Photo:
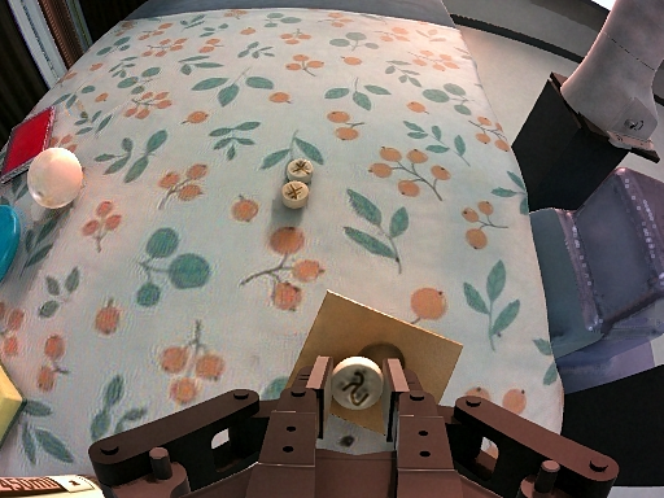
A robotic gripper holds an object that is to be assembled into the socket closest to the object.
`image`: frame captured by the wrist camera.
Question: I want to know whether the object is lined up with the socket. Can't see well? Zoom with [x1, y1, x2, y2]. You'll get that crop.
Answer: [280, 290, 470, 480]
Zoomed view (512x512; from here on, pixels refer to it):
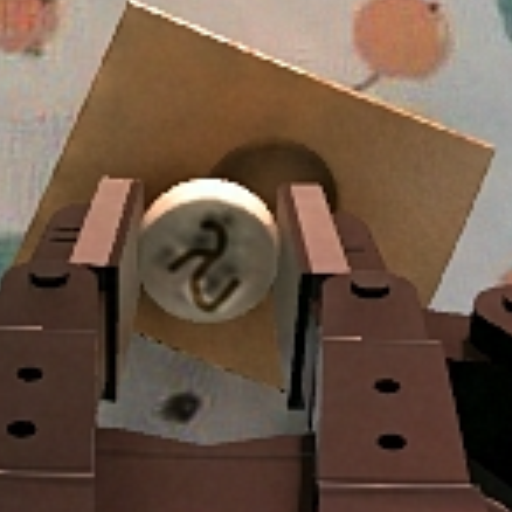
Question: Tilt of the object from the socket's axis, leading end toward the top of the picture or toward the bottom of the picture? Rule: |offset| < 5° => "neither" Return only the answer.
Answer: Up
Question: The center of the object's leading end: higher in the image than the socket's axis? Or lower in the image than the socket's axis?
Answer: Lower
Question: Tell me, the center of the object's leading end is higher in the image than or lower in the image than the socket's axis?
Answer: Lower
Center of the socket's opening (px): (270, 208)
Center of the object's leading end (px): (208, 240)
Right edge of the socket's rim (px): (341, 206)
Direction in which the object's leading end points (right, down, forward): [0.09, 0.00, 1.00]
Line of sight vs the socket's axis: 8.2°
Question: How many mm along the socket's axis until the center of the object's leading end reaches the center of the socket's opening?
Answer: Hard to tell when looking along the axis: about 11 to 29 mm. A side view would settle it.
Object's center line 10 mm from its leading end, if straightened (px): (207, 250)
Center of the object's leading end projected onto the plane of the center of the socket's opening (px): (209, 227)
